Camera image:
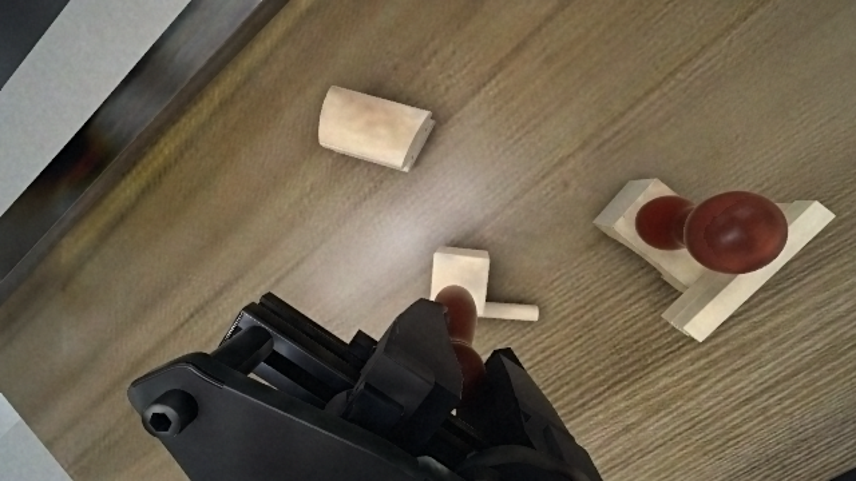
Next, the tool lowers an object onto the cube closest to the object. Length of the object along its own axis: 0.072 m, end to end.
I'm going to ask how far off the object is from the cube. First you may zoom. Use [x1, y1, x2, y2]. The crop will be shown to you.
[400, 240, 550, 390]
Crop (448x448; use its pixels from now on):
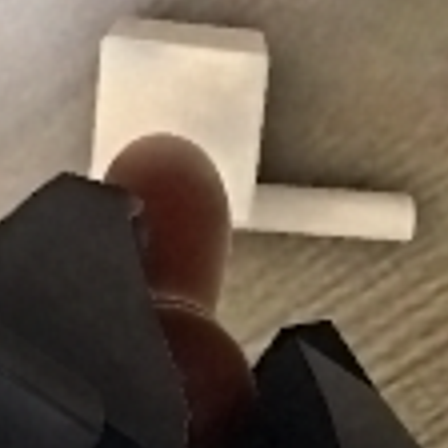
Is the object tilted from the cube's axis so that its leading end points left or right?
Left
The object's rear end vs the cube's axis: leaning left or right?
Right
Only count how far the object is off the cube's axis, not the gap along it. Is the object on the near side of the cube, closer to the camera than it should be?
No
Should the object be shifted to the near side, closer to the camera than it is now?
Yes
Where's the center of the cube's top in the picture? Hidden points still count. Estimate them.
(176,132)
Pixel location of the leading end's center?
(162,185)
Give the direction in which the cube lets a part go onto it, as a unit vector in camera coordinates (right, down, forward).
[0.13, -0.13, 0.98]
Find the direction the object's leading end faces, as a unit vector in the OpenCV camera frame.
[0.07, -0.15, 0.99]
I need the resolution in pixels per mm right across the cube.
5.8
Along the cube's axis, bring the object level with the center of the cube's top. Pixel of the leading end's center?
(169,149)
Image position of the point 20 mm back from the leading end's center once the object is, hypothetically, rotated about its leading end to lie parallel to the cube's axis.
(153,230)
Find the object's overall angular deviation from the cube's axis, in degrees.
4
